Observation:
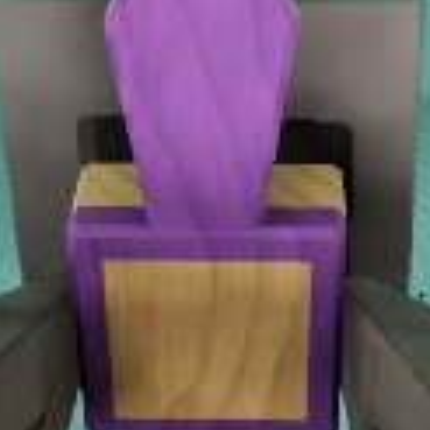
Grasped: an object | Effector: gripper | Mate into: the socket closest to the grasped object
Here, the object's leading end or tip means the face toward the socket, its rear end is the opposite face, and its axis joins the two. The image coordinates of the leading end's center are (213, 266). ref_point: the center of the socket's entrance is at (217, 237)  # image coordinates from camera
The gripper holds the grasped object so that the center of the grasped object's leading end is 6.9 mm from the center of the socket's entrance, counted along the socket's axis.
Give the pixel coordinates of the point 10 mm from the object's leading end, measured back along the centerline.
(210, 313)
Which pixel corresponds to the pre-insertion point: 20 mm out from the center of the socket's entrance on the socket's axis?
(197, 326)
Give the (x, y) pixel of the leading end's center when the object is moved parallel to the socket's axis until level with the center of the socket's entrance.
(220, 237)
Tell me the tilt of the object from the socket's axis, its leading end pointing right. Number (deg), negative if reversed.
-5
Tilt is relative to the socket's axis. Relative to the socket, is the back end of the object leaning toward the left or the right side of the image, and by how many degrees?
Toward the right side, 5 degrees
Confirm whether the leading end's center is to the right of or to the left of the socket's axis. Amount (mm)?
0 mm
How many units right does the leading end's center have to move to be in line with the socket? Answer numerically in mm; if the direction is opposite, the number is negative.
0
